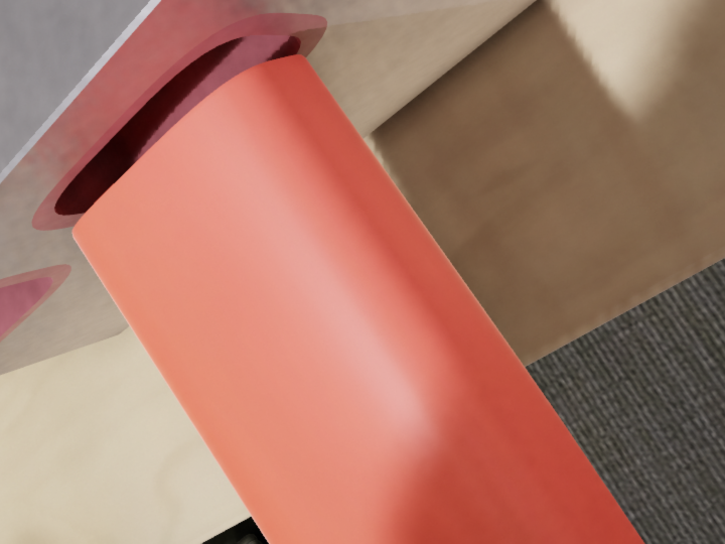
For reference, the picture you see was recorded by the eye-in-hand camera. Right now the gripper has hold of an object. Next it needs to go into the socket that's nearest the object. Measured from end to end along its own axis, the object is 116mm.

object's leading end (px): (182, 149)
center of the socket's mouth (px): (173, 132)
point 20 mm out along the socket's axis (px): (245, 267)
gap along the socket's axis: 2.6 mm
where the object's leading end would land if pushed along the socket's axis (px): (173, 132)
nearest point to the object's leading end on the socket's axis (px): (182, 148)

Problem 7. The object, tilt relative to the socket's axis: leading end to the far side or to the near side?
near side

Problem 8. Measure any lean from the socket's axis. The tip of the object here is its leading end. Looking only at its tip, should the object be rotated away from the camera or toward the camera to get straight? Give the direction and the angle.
Away from the camera, 6.2°

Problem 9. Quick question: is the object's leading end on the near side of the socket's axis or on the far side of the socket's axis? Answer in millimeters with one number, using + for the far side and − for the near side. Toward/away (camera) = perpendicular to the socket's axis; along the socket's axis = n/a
0.1

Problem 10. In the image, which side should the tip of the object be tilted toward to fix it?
Right
